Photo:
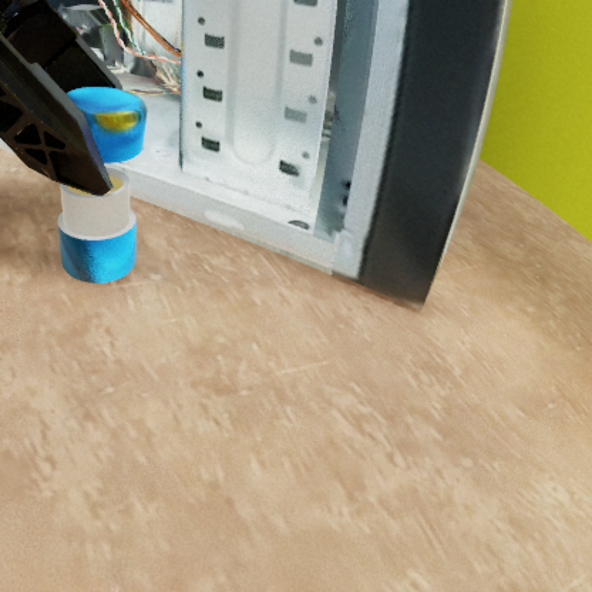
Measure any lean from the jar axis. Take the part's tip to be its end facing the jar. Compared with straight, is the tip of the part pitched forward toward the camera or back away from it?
The tip is pitched back away from the camera.

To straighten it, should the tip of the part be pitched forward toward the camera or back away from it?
The tip should be pitched forward toward the camera.

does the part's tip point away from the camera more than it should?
yes

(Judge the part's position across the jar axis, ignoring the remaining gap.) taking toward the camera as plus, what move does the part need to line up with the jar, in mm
+8.8 mm

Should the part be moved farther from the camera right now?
No

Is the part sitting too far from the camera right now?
Yes

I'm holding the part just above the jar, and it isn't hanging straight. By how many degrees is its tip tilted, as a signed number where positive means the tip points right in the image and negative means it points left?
-7°

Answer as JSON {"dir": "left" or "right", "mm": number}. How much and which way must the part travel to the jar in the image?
{"dir": "left", "mm": 2.8}

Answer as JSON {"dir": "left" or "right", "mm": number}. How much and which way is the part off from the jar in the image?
{"dir": "right", "mm": 2.8}

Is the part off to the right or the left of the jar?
It's off to the right.
